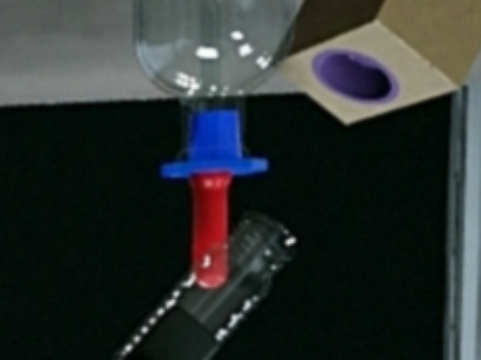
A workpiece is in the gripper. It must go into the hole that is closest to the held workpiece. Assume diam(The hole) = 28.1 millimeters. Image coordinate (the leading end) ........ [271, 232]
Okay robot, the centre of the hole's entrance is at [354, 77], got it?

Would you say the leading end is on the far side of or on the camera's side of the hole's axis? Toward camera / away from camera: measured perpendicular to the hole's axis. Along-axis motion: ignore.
camera's side
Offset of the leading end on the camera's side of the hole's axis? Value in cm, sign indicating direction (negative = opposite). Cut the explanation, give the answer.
0.81
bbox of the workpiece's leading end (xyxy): [244, 210, 297, 254]
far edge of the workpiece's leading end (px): [265, 243]
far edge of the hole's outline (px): [345, 94]
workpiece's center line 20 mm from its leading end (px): [235, 272]
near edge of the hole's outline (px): [364, 59]
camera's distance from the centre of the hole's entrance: 53.6 cm
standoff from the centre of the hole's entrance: 7.26 cm
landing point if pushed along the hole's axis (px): [359, 67]
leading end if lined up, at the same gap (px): [267, 240]
